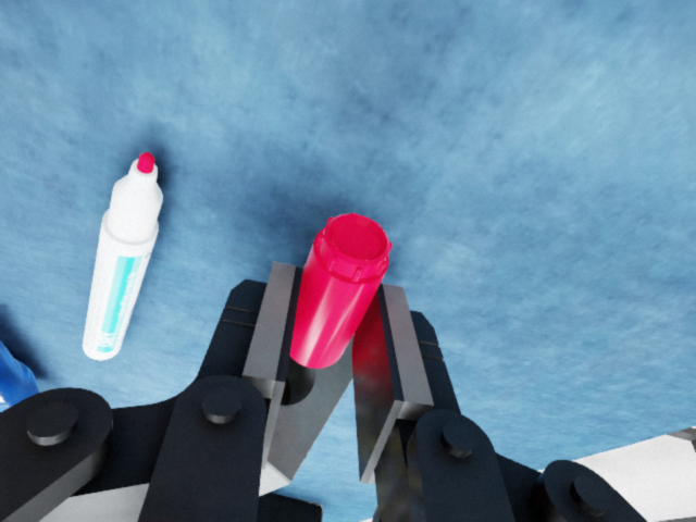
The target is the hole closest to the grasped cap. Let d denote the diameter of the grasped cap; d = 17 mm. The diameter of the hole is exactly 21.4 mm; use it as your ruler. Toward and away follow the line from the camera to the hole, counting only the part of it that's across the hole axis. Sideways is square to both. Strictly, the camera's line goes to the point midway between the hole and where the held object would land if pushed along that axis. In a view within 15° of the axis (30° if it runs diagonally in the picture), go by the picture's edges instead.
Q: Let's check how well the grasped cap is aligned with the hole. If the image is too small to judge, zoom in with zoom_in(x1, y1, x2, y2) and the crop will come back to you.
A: zoom_in(140, 150, 440, 450)
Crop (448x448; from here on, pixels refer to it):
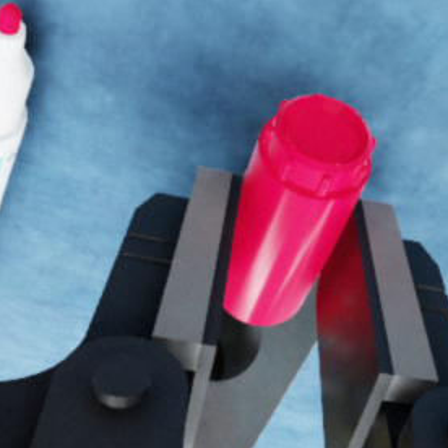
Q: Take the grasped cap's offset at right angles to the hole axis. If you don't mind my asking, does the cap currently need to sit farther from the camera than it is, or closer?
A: closer
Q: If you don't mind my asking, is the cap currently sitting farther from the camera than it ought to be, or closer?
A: farther
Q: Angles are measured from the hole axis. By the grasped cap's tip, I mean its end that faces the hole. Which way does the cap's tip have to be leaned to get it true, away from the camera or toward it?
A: Toward
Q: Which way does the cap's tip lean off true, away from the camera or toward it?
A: Away
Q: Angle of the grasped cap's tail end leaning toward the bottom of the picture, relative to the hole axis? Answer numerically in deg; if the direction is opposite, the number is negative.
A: -12
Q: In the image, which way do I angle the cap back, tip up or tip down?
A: Tip up
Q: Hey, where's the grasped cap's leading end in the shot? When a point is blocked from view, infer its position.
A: x=259, y=283
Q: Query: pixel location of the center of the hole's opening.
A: x=213, y=327
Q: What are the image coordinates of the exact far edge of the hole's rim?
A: x=247, y=296
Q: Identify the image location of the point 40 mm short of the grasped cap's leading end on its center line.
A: x=318, y=146
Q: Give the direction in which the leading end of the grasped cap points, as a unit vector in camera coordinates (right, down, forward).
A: [-0.26, 0.60, 0.76]
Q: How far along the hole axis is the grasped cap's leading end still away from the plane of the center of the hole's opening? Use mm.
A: 19 mm
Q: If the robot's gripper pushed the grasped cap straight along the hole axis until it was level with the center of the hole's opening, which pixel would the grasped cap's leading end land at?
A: x=218, y=320
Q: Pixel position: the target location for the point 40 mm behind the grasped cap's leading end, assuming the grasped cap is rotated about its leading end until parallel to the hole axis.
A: x=385, y=171
